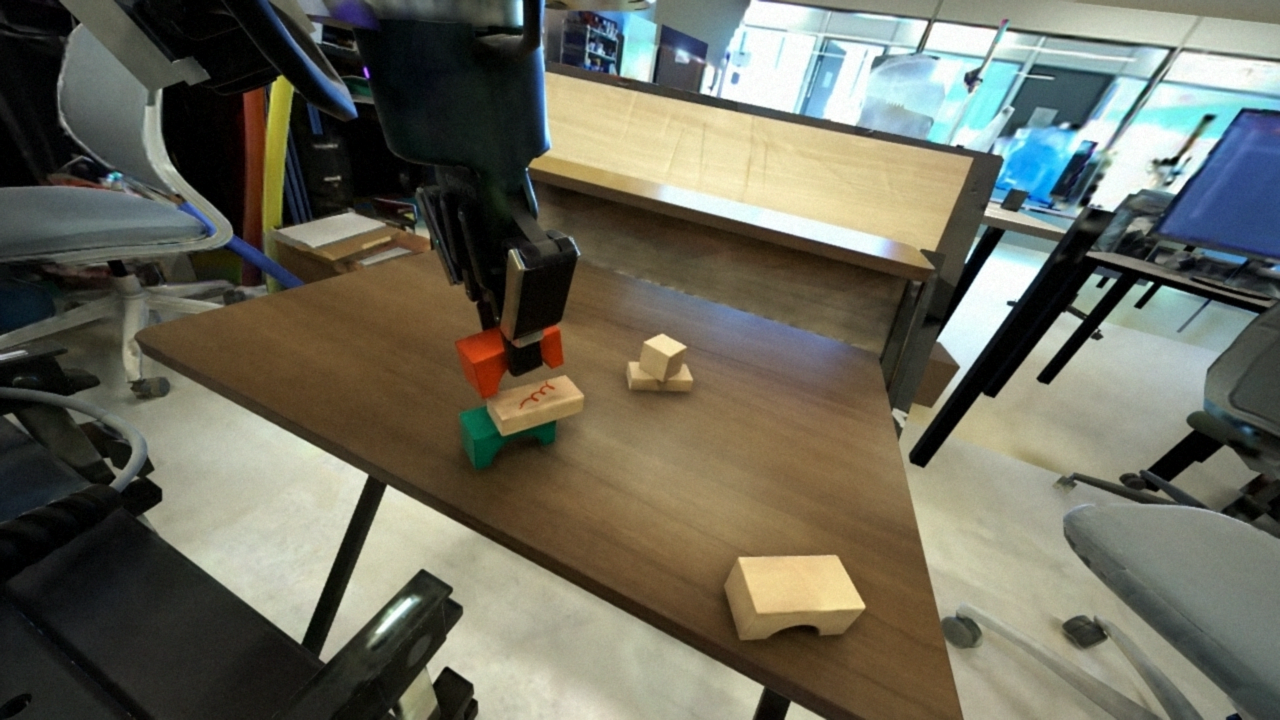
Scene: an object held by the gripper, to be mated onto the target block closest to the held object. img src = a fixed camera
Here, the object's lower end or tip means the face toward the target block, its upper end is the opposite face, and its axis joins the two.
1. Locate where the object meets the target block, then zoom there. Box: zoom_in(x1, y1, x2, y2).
zoom_in(390, 230, 640, 480)
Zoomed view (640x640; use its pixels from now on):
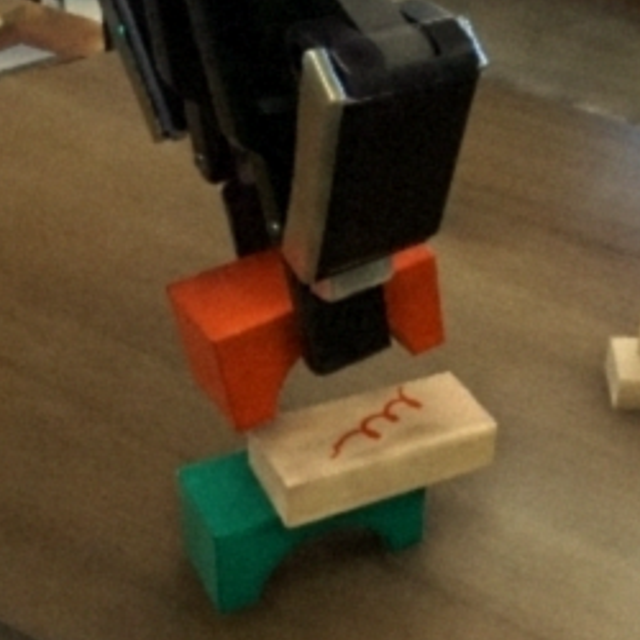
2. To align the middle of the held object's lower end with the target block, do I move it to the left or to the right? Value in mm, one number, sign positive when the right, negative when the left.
14
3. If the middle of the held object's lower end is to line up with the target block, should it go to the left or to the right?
right
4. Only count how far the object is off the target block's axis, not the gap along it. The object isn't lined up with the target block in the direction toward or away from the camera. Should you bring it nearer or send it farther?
Nearer
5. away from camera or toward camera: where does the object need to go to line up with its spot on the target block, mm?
toward camera, 11 mm
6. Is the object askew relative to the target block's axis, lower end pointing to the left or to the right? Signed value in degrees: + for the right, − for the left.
9.0
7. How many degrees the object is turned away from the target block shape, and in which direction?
4.5° counterclockwise
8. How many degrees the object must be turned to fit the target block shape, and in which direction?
4.5° clockwise
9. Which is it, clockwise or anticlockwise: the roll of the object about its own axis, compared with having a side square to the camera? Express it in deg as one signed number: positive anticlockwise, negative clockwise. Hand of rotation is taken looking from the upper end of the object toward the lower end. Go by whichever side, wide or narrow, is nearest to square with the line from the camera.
20.2
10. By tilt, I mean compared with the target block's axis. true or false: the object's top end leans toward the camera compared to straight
true
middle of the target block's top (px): (376, 422)
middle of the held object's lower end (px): (322, 359)
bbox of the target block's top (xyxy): [245, 369, 499, 486]
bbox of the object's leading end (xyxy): [191, 295, 446, 436]
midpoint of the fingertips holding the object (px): (317, 329)
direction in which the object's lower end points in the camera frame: [-0.02, 0.80, 0.60]
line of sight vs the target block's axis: 52.2°
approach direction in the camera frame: [-0.16, 0.84, 0.52]
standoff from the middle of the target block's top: 13 mm
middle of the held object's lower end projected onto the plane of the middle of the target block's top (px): (322, 397)
